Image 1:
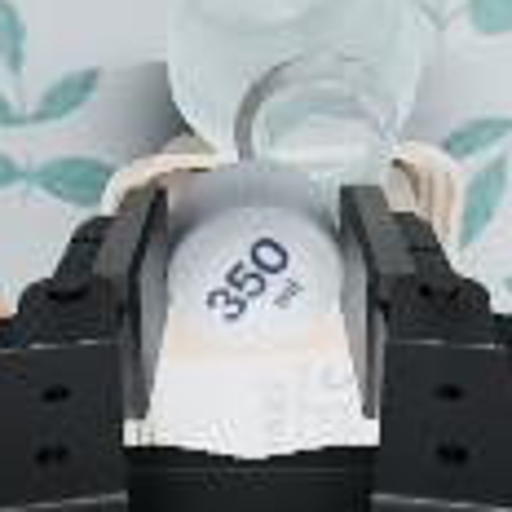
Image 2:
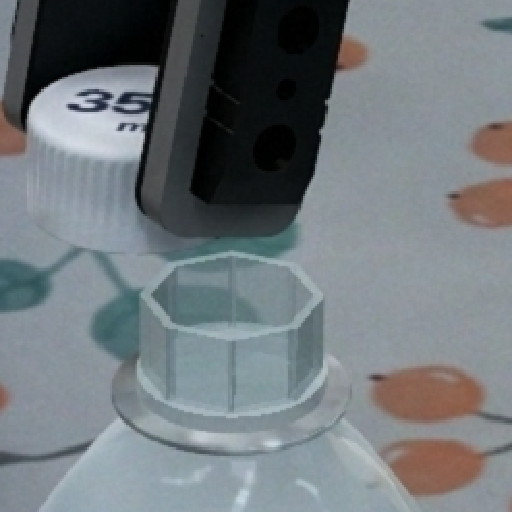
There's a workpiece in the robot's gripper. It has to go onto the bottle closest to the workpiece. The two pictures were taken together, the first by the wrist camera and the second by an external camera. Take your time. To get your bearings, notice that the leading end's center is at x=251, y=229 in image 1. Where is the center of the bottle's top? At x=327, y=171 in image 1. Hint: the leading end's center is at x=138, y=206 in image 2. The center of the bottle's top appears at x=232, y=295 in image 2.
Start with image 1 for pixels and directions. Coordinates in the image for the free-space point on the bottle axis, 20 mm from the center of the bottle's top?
x=346, y=239

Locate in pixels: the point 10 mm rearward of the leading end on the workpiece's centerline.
x=254, y=264

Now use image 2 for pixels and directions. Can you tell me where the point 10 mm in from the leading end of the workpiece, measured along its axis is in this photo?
x=138, y=138

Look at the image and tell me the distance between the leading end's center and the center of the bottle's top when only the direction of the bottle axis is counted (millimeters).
8.2

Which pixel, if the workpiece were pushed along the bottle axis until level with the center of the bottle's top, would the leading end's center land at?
x=138, y=259

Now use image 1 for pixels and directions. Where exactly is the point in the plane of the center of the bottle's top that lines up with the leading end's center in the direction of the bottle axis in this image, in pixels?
x=247, y=201

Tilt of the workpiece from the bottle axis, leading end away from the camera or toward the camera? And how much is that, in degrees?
2 degrees away

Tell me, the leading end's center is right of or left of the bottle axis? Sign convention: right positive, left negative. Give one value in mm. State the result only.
-15.5

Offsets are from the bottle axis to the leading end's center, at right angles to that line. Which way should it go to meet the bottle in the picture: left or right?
Right

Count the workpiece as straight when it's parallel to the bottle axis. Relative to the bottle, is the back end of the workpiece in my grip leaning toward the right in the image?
No

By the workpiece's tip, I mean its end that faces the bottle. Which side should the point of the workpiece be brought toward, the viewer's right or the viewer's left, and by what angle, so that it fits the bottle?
The viewer's left, 2°

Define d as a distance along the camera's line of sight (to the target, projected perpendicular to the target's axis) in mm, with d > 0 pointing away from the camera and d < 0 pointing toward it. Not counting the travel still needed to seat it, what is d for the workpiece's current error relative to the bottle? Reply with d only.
3.2

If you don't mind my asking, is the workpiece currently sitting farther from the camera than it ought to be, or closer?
farther
